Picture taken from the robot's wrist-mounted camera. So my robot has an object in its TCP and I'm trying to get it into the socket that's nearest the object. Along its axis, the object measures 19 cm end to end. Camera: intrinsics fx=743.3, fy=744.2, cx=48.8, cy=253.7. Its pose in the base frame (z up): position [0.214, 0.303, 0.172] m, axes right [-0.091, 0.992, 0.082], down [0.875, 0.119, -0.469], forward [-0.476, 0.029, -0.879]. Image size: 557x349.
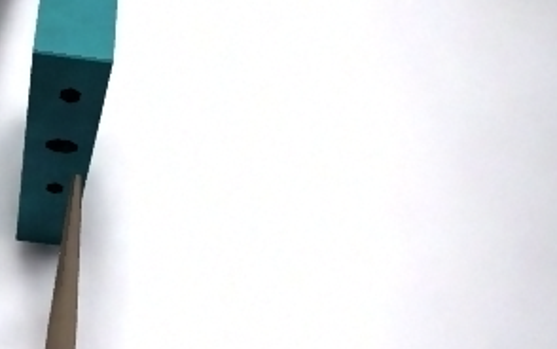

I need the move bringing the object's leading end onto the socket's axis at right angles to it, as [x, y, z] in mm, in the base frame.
[0.0, -4.0, 3.3]
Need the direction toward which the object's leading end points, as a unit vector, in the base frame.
[-1.00, 0.01, 0.00]
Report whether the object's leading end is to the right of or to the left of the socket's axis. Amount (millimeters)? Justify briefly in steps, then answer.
Leading end at (76, 178), socket at (61, 146)
Gap along the axis ≈ 5.5 mm
Pushed straight in, it lands at (78, 157)
Its miss has a component of 17.9 px to the right
Scale that way ≈ 4.63 px/mm
Offset = 17.9 / 4.63 = 3.9 mm
So: Right, 3.9 mm
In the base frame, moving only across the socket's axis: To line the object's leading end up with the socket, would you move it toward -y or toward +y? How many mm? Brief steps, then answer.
Move to the right ≈ -3.9 mm, along [0.00, 1.00, 0.05]
Move further from the camera ≈ -3.5 mm, along [0.00, 0.05, -1.00]
y: -3.9 × 1.0 + -3.5 × 0.05 = -4.1 mm
So: -y, 4.1 mm
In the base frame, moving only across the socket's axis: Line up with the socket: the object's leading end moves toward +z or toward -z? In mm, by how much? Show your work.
Move to the right ≈ -3.9 mm, along [0.00, 1.00, 0.05]
Move further from the camera ≈ -3.5 mm, along [0.00, 0.05, -1.00]
z: -3.9 × 0.05 + -3.5 × -1.0 = 3.3 mm
So: +z, 3.3 mm
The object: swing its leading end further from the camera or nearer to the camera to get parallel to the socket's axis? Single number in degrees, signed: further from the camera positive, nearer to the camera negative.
0
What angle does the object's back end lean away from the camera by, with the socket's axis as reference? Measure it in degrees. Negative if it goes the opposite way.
0
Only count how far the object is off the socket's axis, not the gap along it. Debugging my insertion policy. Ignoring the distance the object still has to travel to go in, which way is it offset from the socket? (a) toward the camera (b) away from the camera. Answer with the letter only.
b
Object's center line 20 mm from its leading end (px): (68, 260)
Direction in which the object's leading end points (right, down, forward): [0.10, -0.88, 0.47]
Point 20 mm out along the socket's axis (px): (53, 226)
